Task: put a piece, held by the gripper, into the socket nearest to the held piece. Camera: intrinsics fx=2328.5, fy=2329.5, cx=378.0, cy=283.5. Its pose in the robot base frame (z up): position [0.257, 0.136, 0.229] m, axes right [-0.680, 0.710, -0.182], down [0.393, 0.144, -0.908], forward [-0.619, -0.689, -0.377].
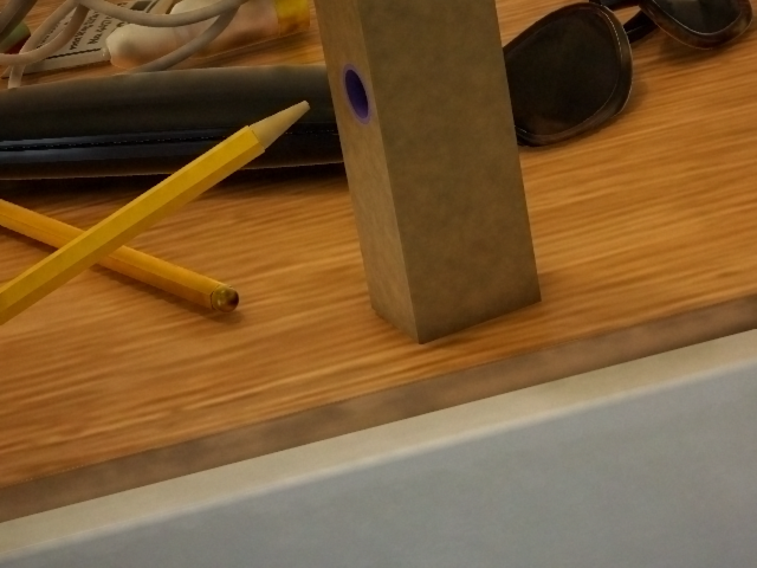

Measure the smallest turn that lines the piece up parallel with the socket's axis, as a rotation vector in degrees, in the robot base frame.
[-7, -18, 9]
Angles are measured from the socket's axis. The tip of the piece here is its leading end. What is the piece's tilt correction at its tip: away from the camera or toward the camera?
The tip needs 15° away from the camera.
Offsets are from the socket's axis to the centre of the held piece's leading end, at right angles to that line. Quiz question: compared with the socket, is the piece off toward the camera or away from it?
Toward it
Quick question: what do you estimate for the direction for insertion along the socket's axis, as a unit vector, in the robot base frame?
[-0.93, 0.36, 0.00]
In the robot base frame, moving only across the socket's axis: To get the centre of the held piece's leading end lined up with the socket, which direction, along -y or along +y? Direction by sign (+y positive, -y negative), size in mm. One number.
-1
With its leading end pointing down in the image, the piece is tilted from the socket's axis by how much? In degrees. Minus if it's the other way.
-15
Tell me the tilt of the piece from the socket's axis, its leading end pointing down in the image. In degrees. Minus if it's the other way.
-15
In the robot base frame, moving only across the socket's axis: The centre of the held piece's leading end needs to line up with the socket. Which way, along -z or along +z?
-z
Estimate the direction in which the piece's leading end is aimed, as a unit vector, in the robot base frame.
[-0.81, 0.48, 0.33]
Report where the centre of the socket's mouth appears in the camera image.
[356, 94]
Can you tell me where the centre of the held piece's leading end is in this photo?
[308, 104]
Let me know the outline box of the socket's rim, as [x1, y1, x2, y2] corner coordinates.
[345, 69, 368, 118]
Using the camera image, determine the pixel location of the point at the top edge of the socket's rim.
[348, 69]
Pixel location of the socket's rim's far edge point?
[348, 96]
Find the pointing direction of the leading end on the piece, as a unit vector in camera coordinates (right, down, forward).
[0.83, -0.55, 0.04]
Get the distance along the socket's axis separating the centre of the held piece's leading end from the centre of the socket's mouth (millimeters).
13
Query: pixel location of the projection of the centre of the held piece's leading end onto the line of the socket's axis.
[307, 109]
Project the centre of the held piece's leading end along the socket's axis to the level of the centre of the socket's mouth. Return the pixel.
[357, 88]
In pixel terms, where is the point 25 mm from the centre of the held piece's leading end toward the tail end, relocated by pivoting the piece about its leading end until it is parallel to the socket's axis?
[210, 135]
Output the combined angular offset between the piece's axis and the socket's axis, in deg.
22
